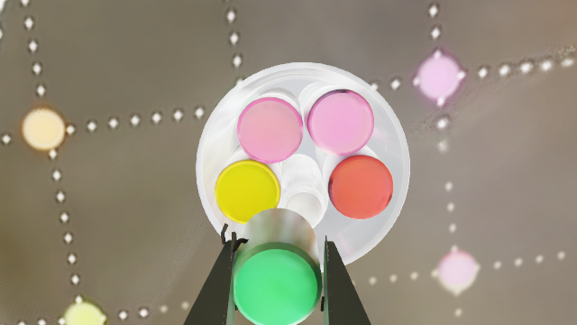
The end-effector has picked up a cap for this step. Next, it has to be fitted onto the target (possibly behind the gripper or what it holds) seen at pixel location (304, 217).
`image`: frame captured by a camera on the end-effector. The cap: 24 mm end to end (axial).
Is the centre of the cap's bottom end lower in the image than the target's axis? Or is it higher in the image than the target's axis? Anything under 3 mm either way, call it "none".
none

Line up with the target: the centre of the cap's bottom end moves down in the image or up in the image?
down

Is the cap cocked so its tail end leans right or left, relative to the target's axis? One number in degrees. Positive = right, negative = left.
0

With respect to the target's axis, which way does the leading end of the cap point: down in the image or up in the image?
up

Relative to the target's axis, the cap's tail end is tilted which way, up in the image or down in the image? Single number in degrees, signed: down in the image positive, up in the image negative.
3

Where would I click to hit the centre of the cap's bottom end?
[277, 245]

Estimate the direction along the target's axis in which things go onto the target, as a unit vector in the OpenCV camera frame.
[-0.01, -0.15, 0.99]

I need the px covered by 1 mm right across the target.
3.8

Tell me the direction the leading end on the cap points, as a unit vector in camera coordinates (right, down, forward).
[-0.01, -0.20, 0.98]

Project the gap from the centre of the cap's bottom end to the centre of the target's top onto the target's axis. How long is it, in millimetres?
Can't tell exactly from nearly end-on: probably 22 to 41 mm. A look from the side would help.

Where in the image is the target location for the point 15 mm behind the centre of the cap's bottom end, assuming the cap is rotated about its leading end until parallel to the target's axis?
[277, 266]

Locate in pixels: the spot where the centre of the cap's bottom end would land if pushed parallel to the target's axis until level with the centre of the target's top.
[278, 210]
